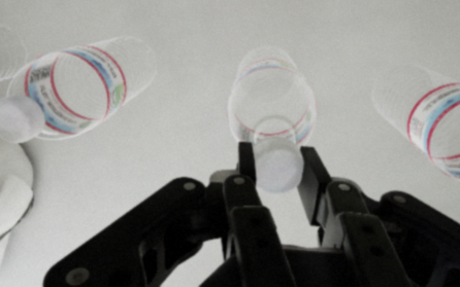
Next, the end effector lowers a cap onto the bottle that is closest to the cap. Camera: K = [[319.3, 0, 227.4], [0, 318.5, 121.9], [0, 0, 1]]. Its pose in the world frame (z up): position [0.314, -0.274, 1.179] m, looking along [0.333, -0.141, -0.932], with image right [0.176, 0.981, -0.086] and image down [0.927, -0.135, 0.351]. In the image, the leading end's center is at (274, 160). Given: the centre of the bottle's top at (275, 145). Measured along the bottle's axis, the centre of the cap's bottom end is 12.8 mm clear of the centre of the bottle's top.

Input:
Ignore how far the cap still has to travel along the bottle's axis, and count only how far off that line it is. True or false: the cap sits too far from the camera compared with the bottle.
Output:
True
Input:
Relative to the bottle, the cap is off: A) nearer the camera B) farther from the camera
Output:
B
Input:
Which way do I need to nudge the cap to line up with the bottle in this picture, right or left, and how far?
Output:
Right, 1.6 mm
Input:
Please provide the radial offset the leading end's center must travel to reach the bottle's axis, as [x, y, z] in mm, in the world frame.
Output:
[-2.9, 1.6, 0.0]
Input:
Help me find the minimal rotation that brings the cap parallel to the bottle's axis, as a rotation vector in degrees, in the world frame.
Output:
[3, 0, 0]
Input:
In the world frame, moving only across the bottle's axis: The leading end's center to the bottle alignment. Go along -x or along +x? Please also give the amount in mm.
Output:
-x, 2.9 mm
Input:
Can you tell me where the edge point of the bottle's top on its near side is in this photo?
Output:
(273, 126)
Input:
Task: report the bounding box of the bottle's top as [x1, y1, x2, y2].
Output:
[255, 126, 296, 163]
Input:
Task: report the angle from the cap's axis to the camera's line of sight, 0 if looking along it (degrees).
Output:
27°
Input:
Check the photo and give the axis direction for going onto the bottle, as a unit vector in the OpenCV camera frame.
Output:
[0.09, -0.35, 0.93]
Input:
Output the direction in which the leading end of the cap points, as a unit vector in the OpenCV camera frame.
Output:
[0.03, -0.34, 0.94]
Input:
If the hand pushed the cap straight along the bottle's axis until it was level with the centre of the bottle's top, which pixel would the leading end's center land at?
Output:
(273, 150)
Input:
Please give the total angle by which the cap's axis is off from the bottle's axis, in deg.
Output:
3°
